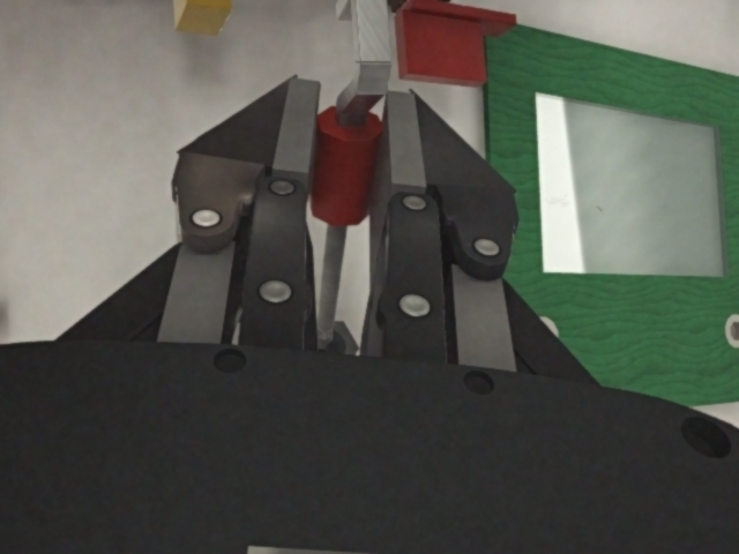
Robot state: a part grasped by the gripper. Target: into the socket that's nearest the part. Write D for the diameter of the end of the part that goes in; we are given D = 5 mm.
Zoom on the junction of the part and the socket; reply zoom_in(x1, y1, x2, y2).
zoom_in(260, 280, 380, 400)
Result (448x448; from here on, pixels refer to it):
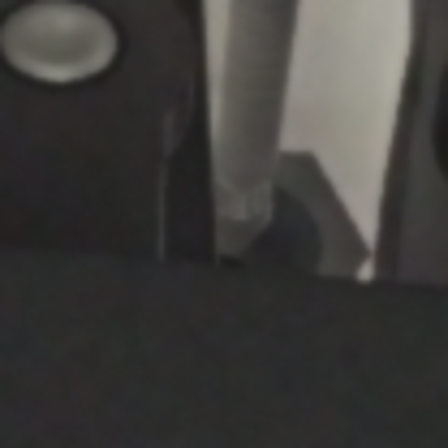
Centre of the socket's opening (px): (257, 246)
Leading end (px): (234, 242)
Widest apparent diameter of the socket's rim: 133 px
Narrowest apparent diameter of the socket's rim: 125 px
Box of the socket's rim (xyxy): [191, 183, 322, 311]
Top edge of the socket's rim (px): (259, 182)
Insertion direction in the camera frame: [-0.25, 0.37, 0.90]
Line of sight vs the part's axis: 40°
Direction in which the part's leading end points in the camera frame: [-0.13, 0.72, 0.68]
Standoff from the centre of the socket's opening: 1.9 mm
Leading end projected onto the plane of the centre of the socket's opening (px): (229, 249)
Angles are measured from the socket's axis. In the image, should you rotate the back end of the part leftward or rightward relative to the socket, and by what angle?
Rightward, 6°
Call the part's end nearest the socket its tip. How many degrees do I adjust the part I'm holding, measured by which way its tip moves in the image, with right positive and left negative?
-6°
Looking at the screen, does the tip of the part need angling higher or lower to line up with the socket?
Higher
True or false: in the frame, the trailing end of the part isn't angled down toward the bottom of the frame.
True
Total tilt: 25°
